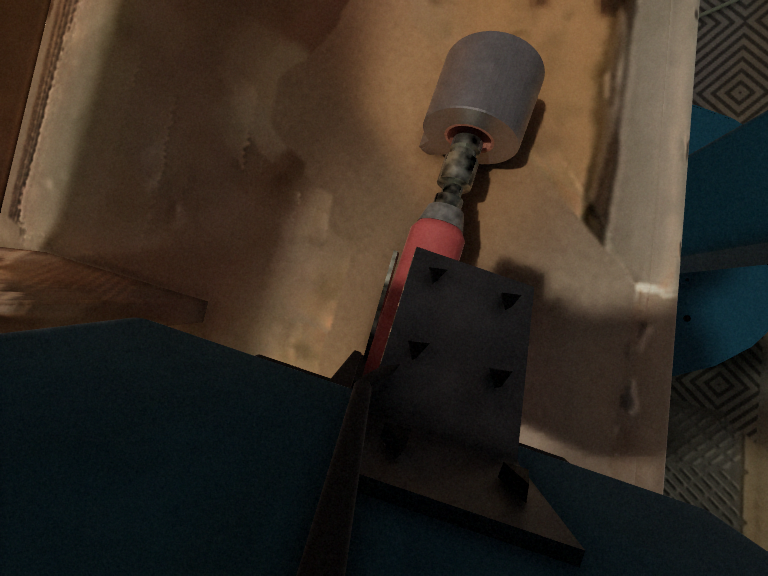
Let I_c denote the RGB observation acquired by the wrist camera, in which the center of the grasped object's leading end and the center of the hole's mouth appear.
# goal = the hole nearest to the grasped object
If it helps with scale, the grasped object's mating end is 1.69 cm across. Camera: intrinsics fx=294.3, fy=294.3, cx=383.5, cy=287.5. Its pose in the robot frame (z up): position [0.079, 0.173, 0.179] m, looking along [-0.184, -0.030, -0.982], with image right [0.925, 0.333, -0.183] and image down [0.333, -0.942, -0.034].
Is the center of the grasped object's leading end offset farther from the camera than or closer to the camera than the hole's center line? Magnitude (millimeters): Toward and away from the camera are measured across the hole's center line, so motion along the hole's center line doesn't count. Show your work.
Leading end at (468, 140), hole at (468, 139)
Gap along the axis ≈ 1.8 mm
Pushed straight in, it lands at (469, 137)
Its miss has a component of 2.6 px closer to the camera
Scale that way ≈ 1.09 px/mm
Offset = 2.6 / 1.09 = 2.4 mm
So: closer, 2.4 mm
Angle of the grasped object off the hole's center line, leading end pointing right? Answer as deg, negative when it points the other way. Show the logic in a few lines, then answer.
Leading end at (468, 140)
50 mm back along its center line: (437, 235)
If it were straight, that would be at (434, 236)
The difference has a component of 2.7 px right
At about 2.04 px/mm, that's 2.7 / 2.04 = 1.3 mm
Its rear end leans asin(1.3 / 50) = 1° that way, so its leading end points left
So: -1
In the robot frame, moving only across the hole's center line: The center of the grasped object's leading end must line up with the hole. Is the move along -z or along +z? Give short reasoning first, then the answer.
Move right ≈ 0.1 mm, along [1.00, 0.00, -0.08]
Move farther from the camera ≈ 2.4 mm, along [-0.08, 0.00, -1.00]
z: 0.1 × -0.08 + 2.4 × -1.0 = -2.4 mm
So: -z
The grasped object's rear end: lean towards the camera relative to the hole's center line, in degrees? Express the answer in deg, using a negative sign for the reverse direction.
+5
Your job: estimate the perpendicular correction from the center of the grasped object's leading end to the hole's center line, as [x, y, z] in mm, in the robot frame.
[-0.1, 0.0, -2.4]
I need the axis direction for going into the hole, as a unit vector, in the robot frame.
[0.00, 1.00, 0.00]
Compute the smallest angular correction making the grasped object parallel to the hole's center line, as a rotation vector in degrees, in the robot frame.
[4, 0, -2]
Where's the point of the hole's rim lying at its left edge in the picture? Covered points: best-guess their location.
(447, 133)
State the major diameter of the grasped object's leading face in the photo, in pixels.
31 px
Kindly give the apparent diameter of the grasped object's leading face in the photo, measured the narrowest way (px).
19 px
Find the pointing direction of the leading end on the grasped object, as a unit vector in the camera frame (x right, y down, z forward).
[0.32, -0.95, 0.05]
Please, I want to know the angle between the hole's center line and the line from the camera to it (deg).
62°
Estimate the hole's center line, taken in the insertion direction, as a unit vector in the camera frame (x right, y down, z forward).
[0.33, -0.94, -0.03]
